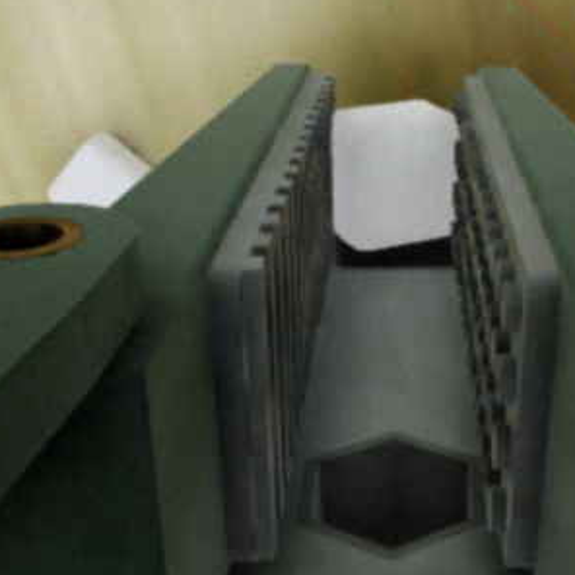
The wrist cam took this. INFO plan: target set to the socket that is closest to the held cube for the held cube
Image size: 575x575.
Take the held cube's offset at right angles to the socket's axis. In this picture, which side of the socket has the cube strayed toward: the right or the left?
It has strayed toward the left.
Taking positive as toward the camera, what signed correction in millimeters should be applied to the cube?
-3.2 mm
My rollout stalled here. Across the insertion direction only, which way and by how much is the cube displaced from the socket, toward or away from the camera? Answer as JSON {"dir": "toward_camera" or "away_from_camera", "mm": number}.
{"dir": "toward_camera", "mm": 3.2}
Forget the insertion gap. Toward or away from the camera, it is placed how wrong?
Too much toward the camera
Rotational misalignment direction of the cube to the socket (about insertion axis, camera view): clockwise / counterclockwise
counterclockwise
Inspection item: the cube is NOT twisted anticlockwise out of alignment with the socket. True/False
False
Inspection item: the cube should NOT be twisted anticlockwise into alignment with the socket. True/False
True
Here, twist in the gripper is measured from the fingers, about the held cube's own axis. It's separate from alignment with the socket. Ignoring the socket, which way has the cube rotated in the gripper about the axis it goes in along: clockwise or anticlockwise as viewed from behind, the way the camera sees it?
anticlockwise
